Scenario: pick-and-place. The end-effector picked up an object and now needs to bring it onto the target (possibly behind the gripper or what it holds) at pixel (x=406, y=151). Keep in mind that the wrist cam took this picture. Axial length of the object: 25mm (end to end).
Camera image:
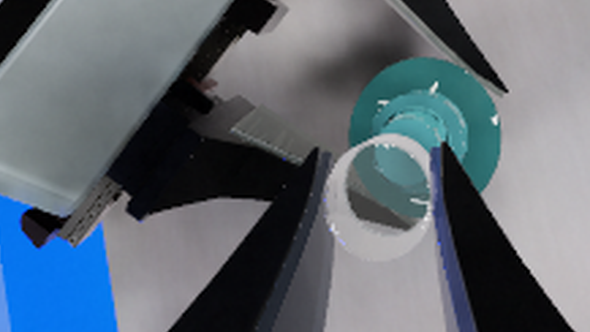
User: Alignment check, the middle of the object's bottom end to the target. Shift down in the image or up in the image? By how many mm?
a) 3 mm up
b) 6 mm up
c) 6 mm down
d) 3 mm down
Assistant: b

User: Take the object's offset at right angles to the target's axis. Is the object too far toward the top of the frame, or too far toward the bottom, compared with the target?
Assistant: Too far toward the bottom

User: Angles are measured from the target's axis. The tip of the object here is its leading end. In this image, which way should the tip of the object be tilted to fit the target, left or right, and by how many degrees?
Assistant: Right, 3 degrees

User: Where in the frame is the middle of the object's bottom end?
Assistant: (390, 184)

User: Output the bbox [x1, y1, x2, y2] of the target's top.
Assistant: [374, 117, 439, 187]

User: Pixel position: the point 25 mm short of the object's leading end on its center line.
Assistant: (378, 199)

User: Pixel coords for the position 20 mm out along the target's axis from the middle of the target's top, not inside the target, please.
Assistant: (393, 164)

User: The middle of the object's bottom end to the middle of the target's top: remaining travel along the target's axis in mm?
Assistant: Can't tell exactly from nearly end-on: about 0 to 13 mm. A look from the side would settle it.

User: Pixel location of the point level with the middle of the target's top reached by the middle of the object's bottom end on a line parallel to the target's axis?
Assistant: (391, 182)

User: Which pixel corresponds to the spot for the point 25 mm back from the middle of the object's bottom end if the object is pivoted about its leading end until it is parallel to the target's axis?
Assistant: (369, 209)
